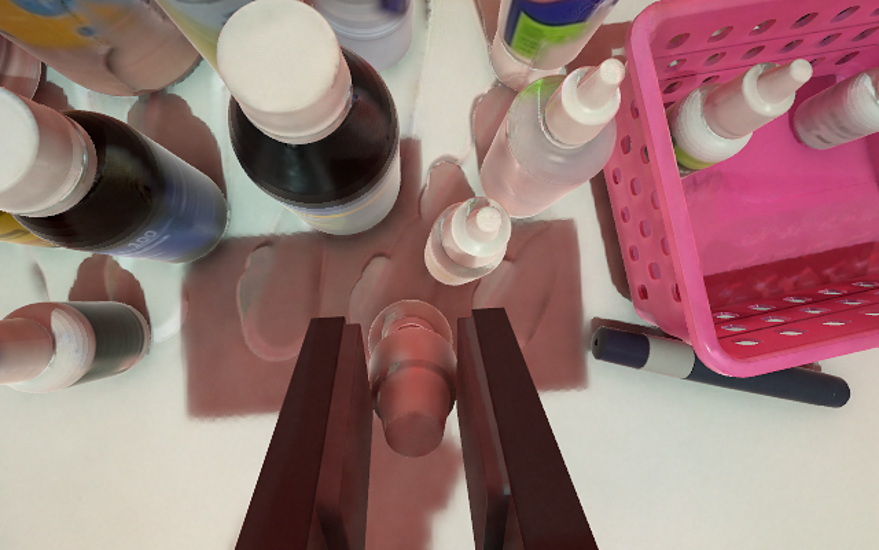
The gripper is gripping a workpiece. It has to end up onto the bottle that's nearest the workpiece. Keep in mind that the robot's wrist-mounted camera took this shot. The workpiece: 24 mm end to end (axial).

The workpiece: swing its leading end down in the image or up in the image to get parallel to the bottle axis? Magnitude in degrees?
Down, 21 degrees
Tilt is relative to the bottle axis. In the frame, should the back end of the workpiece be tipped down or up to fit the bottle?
up
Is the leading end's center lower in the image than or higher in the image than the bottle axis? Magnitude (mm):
Lower, 0.3 mm
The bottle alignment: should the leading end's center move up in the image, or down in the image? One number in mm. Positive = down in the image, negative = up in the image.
-0.3
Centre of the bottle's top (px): (411, 348)
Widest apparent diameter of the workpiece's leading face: 87 px
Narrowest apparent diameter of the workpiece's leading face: 77 px
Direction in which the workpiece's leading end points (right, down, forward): [-0.07, -0.31, 0.95]
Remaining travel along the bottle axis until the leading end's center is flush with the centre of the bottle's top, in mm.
Unclear from nearly end-on: about 28 to 43 mm. A look from the side would settle it.
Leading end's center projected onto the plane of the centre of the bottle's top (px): (412, 349)
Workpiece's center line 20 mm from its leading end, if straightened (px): (414, 382)
